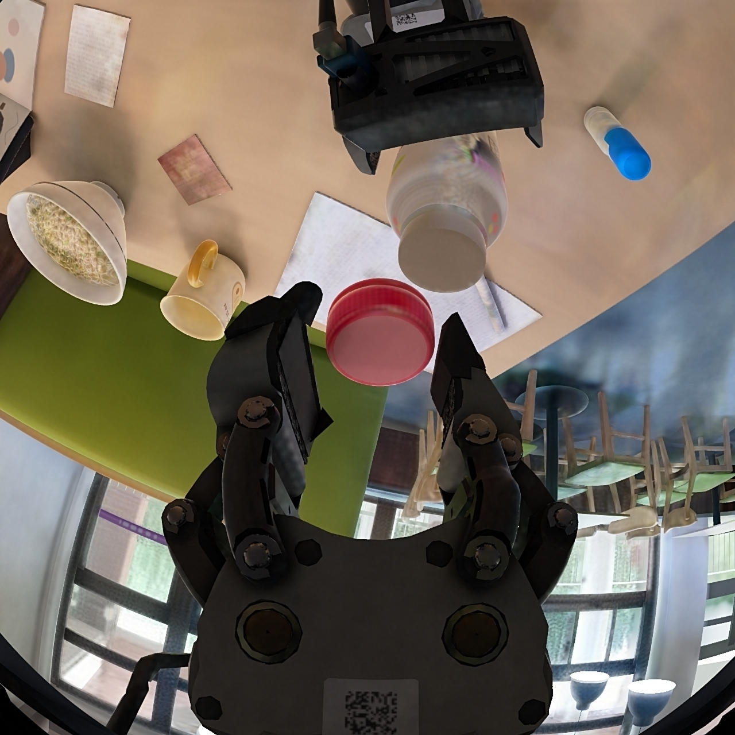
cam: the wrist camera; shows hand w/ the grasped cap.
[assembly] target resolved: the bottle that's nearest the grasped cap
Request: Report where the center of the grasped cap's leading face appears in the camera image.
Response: (380, 321)

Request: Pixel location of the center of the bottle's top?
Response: (441, 263)

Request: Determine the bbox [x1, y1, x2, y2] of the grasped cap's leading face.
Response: [328, 277, 432, 358]

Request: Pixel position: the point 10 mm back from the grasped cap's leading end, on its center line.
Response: (380, 338)

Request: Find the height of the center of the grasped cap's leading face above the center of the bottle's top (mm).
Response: 29.2

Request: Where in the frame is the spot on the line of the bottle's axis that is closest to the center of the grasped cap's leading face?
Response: (435, 316)

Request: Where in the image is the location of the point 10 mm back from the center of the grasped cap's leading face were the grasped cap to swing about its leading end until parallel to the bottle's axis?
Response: (375, 342)

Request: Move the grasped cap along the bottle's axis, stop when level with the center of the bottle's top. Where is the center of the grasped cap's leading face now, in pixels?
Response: (391, 270)

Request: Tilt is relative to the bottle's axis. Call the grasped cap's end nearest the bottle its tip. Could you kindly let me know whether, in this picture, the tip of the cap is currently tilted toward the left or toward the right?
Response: The tip is tilted toward the left.

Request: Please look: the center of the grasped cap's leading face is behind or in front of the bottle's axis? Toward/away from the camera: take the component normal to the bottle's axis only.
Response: behind

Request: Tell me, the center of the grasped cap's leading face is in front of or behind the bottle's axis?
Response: behind

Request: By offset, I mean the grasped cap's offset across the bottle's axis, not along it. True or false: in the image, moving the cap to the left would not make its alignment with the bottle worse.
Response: False

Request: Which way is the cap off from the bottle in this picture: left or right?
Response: left

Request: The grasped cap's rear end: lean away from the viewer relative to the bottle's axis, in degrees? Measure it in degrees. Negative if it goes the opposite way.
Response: -15

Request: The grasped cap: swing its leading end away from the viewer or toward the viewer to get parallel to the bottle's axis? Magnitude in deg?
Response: 15° toward
